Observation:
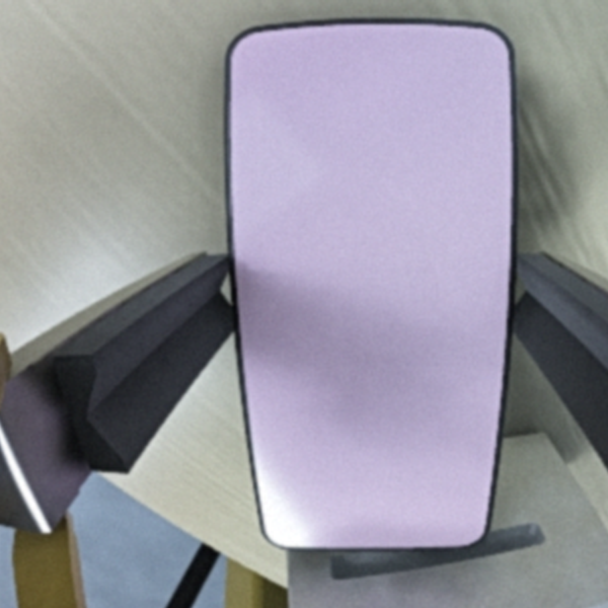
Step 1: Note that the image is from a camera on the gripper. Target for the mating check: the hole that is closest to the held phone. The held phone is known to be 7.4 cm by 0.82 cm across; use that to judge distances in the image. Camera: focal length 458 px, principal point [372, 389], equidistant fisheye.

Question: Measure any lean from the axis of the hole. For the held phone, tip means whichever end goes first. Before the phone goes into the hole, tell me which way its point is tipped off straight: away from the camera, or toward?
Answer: Toward

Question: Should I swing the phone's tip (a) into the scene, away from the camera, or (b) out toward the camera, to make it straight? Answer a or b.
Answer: a

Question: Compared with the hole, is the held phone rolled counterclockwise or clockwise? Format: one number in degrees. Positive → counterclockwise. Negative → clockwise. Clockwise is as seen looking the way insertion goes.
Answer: -9.4

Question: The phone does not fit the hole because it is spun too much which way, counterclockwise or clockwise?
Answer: clockwise

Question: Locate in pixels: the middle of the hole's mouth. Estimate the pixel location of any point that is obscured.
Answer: [441, 552]

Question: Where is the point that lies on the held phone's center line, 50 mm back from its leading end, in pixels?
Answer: [373, 406]

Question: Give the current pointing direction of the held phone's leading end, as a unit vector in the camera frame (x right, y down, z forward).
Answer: [0.01, 0.94, 0.35]

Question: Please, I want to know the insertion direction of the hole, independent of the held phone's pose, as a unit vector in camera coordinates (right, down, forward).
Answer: [0.01, 0.83, 0.56]

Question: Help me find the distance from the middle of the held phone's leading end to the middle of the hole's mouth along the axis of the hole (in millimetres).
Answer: 3.9 mm

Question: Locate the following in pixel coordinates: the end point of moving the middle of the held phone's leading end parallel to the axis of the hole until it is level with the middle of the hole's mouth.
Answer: [375, 553]
